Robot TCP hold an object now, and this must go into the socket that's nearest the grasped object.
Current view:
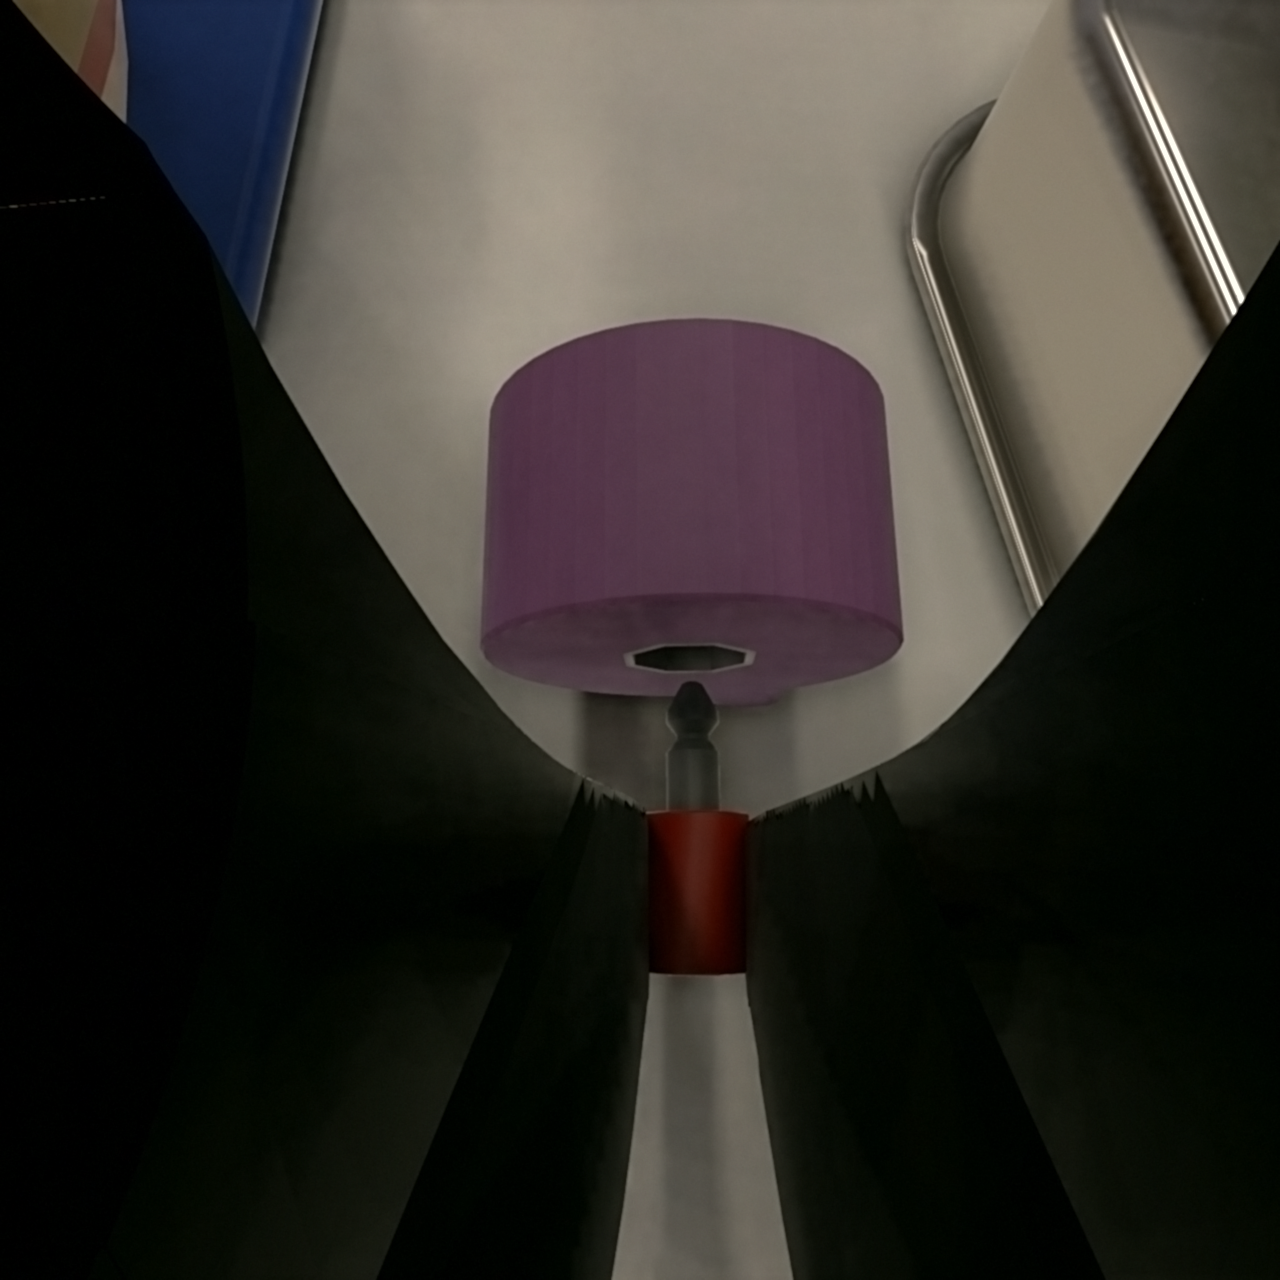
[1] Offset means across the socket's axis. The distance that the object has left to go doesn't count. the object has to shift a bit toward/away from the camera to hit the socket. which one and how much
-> toward, 4.3 mm
